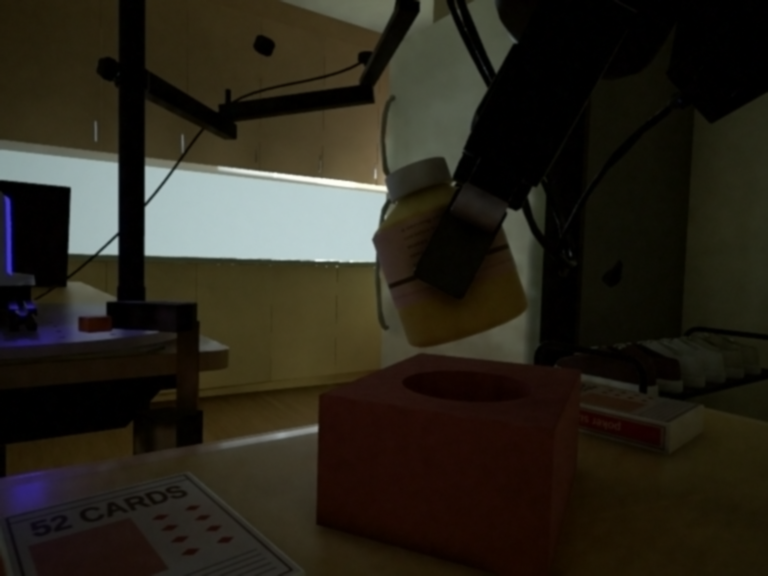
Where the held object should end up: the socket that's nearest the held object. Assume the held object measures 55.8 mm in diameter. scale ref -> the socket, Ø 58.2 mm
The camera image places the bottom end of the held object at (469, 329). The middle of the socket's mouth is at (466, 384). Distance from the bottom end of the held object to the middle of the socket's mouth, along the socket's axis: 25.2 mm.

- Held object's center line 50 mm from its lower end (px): (432, 221)
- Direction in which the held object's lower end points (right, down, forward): [0.32, 0.95, -0.01]
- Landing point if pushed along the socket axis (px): (467, 386)

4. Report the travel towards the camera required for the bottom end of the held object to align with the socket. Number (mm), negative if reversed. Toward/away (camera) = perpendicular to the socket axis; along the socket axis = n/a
-4

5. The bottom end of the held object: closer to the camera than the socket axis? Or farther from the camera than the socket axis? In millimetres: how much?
Closer, 4 mm

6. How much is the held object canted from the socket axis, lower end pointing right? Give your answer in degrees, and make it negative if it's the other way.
21

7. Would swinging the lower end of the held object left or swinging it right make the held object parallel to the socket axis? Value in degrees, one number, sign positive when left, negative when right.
21
